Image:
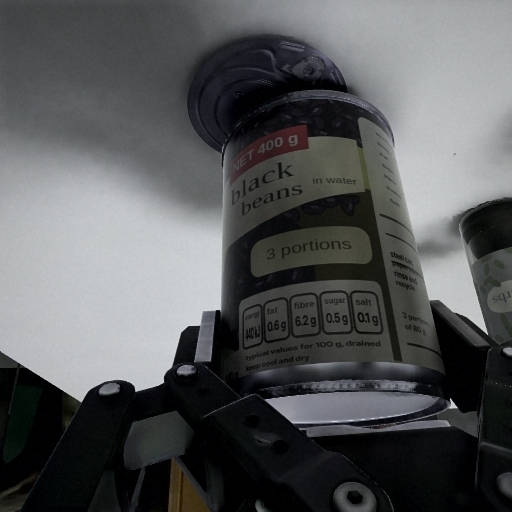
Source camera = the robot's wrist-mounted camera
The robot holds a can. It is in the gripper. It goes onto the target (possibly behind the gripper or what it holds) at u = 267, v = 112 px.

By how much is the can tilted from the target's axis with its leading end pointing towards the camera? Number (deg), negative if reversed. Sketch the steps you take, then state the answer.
If it were straight, the can would be seen about 49° from end-on
It's seen about 49° from end-on
Its rear end leans 49 - 49 = 0°
Answer: 0
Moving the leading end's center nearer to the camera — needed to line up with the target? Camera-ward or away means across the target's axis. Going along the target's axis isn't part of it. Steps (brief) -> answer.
Leading end at (306, 157), target at (267, 112)
Gap along the axis ≈ 11.8 mm
Pushed straight on, it lands at (304, 137)
Its miss has a component of 28.8 px further from the camera
Scale that way ≈ 1.67 px/mm
Offset = 28.8 / 1.67 = 17.2 mm
Answer: yes
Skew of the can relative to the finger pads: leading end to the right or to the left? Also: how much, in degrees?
right, 2°
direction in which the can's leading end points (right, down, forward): [-0.02, -0.88, 0.48]
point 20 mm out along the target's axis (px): (269, 148)
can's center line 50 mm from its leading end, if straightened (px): (315, 257)
